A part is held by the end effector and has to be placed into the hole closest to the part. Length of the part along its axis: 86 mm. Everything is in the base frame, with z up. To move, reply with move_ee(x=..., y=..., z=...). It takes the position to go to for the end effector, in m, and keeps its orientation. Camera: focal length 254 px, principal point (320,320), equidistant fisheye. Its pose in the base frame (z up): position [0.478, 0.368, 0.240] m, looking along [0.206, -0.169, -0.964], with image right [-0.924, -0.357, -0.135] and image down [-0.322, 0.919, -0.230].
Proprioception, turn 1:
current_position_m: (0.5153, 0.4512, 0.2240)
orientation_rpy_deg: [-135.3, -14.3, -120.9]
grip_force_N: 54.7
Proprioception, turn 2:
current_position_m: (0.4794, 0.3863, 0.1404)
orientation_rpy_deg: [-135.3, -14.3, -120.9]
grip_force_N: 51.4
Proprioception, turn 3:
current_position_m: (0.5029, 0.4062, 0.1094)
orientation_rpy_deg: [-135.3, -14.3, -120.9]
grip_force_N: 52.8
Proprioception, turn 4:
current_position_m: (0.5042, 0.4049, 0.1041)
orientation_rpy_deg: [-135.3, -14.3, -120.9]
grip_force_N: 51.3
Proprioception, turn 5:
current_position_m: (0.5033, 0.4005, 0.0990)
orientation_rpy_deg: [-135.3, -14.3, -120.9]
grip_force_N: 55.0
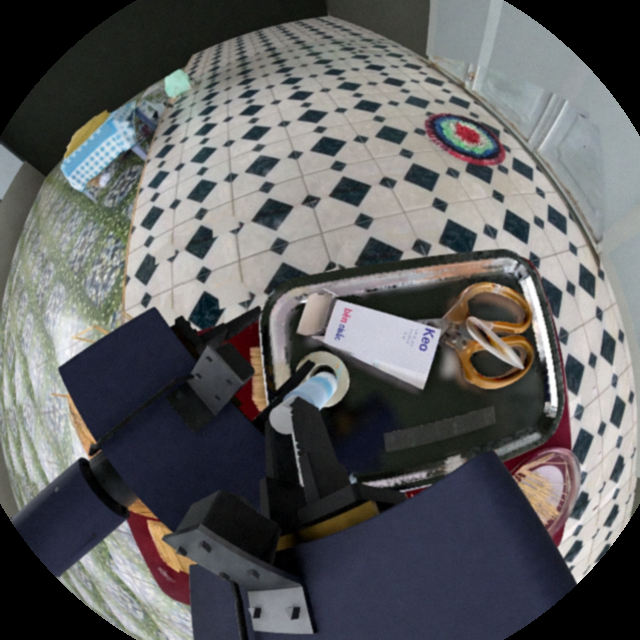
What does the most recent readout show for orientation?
[-135.3, -14.3, -120.9]
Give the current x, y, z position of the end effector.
(0.5033, 0.4005, 0.0990)
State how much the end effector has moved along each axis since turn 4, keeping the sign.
(-0.0009, -0.0044, -0.0051)
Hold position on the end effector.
move_ee(x=0.5033, y=0.4005, z=0.0990)
